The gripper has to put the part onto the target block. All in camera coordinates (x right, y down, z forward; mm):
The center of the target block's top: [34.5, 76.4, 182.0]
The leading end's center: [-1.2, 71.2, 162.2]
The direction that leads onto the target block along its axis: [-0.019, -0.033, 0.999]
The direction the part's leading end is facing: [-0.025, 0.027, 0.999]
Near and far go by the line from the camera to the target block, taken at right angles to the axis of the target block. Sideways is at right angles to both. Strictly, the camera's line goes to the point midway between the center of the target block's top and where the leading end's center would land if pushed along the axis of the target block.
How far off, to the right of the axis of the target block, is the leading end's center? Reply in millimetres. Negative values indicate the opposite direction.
-34
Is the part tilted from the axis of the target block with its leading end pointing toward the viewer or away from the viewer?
Away
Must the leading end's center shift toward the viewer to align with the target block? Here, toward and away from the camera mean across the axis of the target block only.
No
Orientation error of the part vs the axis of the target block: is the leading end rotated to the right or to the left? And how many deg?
Left, 1 deg
